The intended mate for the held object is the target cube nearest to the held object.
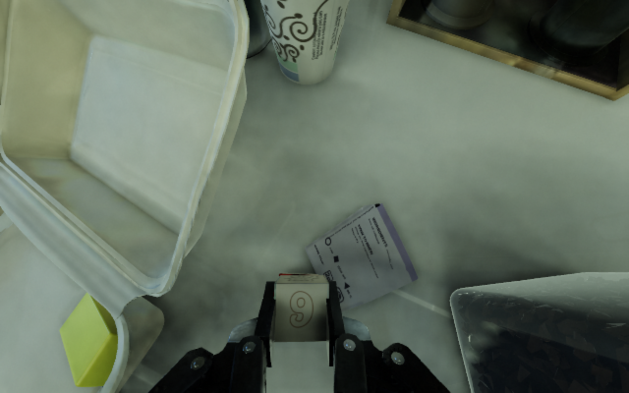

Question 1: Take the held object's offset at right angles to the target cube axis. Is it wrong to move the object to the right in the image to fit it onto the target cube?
Yes

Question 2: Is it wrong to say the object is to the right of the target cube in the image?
No

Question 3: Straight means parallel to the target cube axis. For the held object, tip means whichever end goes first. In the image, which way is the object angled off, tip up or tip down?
Tip up

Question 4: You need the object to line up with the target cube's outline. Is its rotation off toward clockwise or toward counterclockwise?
It's off toward counterclockwise.

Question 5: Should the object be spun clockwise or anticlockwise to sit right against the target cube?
clockwise

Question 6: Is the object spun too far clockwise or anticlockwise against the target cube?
anticlockwise
